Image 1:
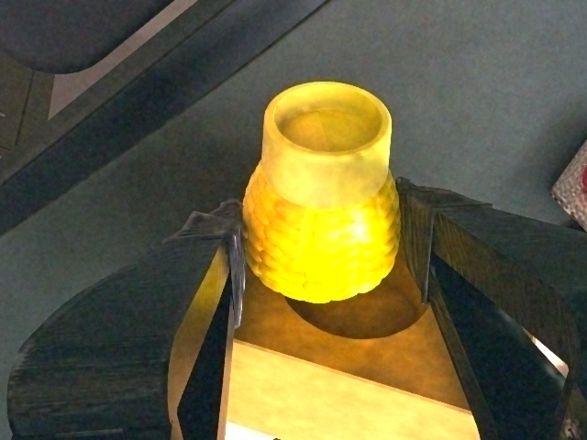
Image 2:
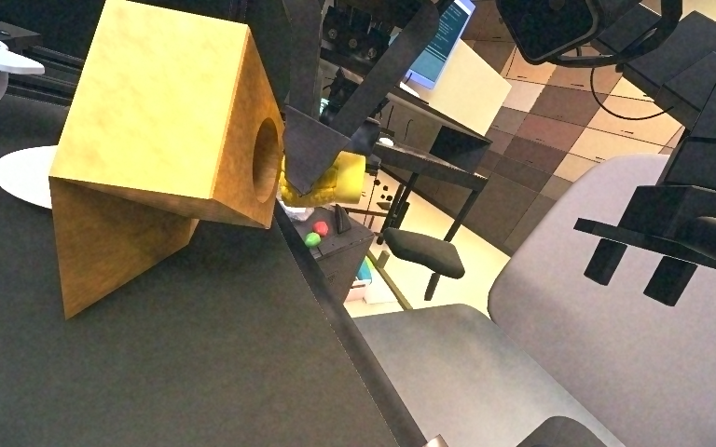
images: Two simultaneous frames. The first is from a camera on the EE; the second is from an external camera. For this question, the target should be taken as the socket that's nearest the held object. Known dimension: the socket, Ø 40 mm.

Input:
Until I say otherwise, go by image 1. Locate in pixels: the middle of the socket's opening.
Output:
(355, 272)
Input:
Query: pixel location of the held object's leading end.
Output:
(318, 243)
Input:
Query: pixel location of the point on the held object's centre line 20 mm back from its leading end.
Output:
(322, 184)
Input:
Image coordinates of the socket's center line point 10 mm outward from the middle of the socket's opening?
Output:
(359, 246)
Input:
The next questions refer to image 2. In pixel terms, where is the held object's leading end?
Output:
(288, 169)
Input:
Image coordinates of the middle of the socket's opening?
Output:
(267, 161)
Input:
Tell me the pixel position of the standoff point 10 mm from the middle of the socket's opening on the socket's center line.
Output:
(288, 164)
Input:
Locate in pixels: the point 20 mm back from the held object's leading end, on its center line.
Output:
(326, 175)
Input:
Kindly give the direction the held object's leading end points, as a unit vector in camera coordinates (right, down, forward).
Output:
[-0.99, -0.13, -0.08]
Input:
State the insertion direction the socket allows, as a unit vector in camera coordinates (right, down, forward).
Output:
[-0.99, -0.14, -0.08]
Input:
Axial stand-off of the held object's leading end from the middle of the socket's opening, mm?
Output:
8.1 mm
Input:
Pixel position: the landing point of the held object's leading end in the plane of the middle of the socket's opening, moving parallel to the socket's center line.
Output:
(272, 167)
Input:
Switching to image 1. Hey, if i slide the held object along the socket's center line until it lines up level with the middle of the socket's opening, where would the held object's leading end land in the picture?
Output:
(316, 264)
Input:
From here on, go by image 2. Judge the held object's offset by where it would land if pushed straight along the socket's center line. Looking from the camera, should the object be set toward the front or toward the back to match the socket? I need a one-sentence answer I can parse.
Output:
It should be set toward the front.
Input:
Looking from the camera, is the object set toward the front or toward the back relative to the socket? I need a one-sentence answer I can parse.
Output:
It is set toward the back.
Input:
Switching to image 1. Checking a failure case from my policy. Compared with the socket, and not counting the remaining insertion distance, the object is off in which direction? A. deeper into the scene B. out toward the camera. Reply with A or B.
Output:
A
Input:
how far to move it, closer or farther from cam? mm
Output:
closer, 1.0 mm
